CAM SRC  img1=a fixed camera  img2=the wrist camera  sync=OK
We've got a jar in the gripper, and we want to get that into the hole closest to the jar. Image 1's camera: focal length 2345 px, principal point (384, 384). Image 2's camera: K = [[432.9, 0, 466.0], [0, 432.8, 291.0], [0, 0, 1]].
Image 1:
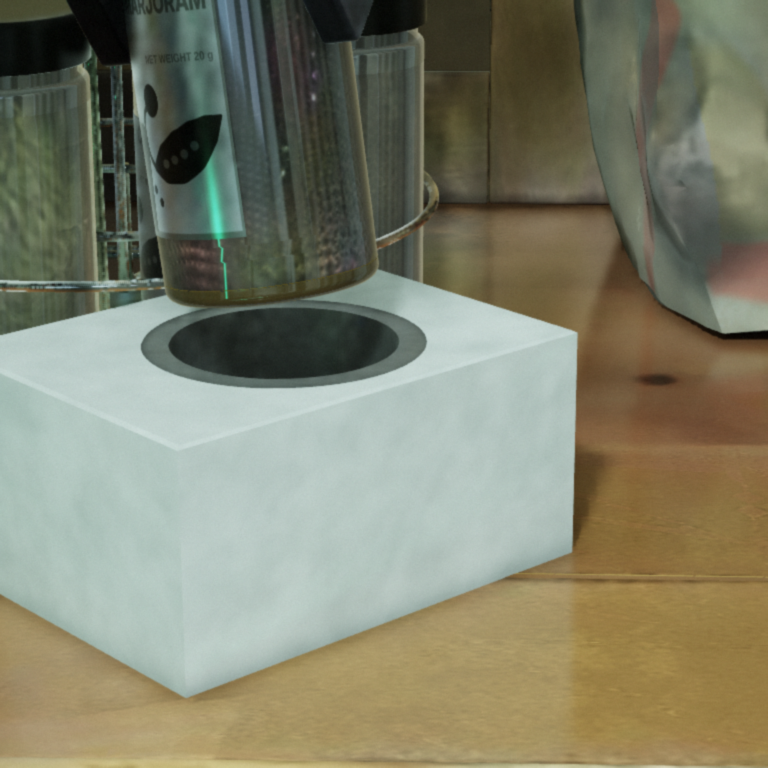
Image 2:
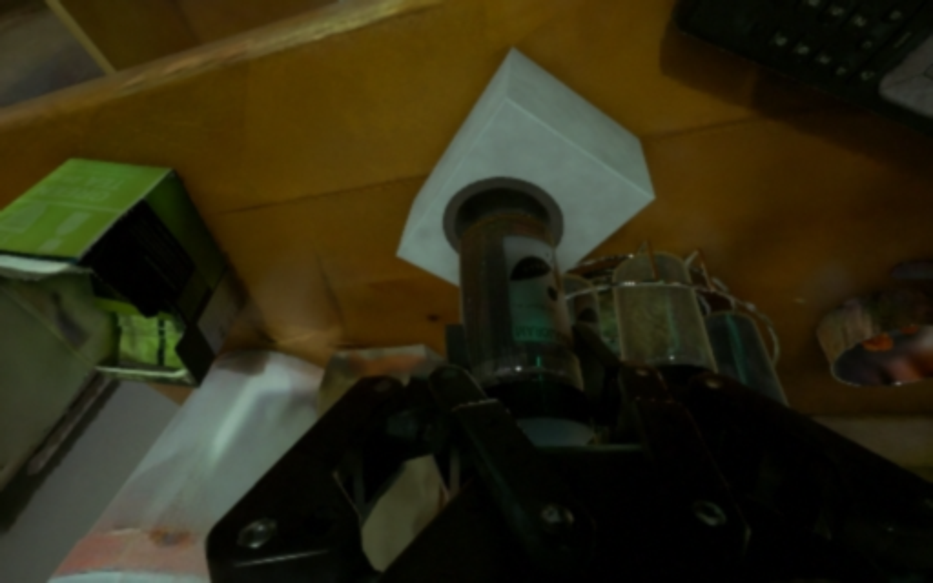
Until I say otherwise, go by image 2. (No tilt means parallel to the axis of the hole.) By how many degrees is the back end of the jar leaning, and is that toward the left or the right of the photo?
9°, toward the right.
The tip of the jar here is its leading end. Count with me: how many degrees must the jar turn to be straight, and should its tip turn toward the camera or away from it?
4 degrees, away from the camera.
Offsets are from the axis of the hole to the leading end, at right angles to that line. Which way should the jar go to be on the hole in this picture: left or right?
left
